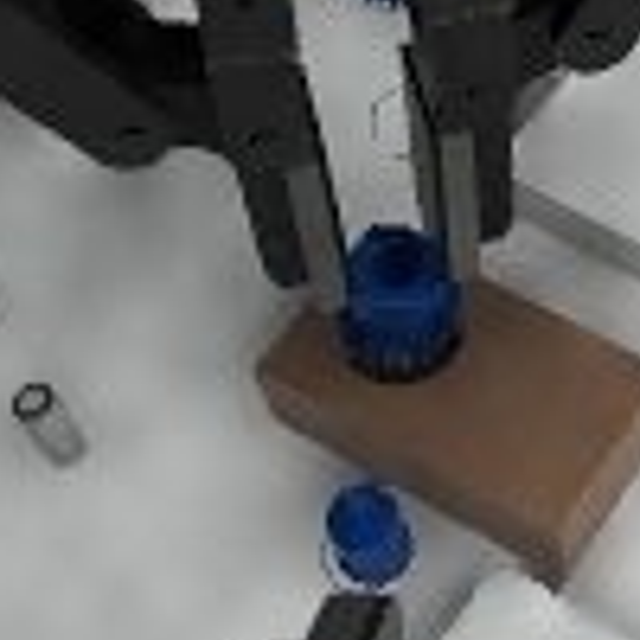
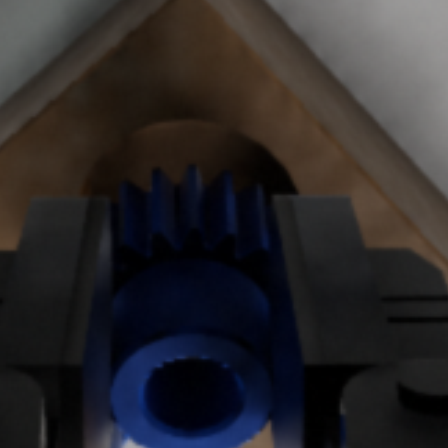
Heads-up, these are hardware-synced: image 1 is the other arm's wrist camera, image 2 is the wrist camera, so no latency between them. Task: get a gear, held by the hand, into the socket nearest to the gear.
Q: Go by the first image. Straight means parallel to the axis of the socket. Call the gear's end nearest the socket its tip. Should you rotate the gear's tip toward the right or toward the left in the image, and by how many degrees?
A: Toward the right, 5°

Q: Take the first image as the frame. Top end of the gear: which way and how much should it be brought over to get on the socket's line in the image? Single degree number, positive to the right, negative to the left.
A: -5°

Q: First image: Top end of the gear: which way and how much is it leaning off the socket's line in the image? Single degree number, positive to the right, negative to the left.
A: 5°

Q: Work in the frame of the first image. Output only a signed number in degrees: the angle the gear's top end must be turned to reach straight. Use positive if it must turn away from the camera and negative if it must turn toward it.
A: 11
